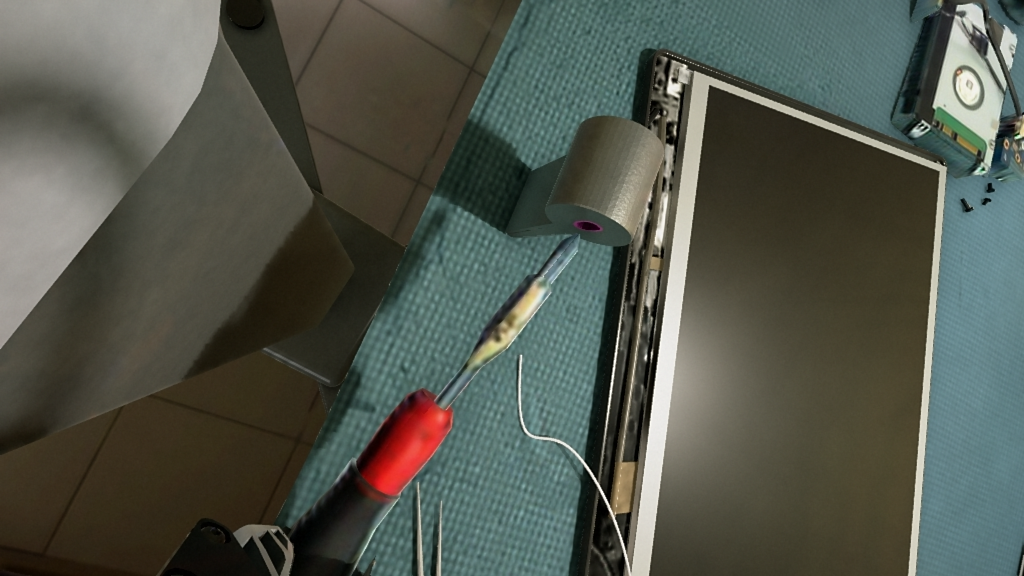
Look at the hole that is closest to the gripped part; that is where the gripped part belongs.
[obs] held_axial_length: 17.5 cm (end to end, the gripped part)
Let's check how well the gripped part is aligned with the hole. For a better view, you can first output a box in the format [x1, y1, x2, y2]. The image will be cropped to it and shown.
[520, 200, 630, 310]
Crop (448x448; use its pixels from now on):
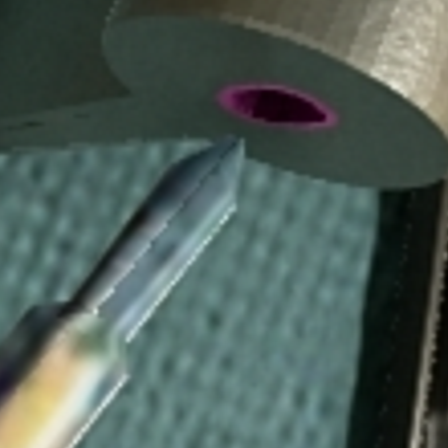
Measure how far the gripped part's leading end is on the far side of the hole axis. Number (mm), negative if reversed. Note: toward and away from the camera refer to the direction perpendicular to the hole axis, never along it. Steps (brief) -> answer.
Leading end at (236, 137), hole at (274, 107)
Gap along the axis ≈ 2.4 mm
Pushed straight in, it lands at (246, 112)
Its miss has a component of 13.9 px away from the camera
Scale that way ≈ 4.05 px/mm
Offset = 13.9 / 4.05 = 3.4 mm
Answer: 3.4
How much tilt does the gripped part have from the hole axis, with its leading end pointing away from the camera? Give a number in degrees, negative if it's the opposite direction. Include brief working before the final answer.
If it were straight, the gripped part would be seen about 72° from end-on
It's seen about 75° from end-on
Its back end leans 75 - 72 = 3° away from the camera, so its leading end points towards the camera
Answer: -3
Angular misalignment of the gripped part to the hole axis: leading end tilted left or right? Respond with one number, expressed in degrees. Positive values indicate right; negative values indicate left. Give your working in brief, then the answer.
Leading end at (236, 137)
20 mm back along its center line: (95, 329)
If it were straight, that would be at (150, 356)
The difference has a component of 61.1 px left
At about 12.19 px/mm, that's 61.1 / 12.19 = 5.0 mm
Its back end leans asin(5.0 / 20) = 14° that way, so its leading end points right
Answer: 14
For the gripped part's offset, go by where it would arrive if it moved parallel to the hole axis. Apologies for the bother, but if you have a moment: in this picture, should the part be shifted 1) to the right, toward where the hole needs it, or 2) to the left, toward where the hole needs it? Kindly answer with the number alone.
1
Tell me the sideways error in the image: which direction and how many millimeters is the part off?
Left, 2.0 mm
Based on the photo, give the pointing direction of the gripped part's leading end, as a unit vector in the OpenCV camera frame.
[0.59, -0.80, 0.07]
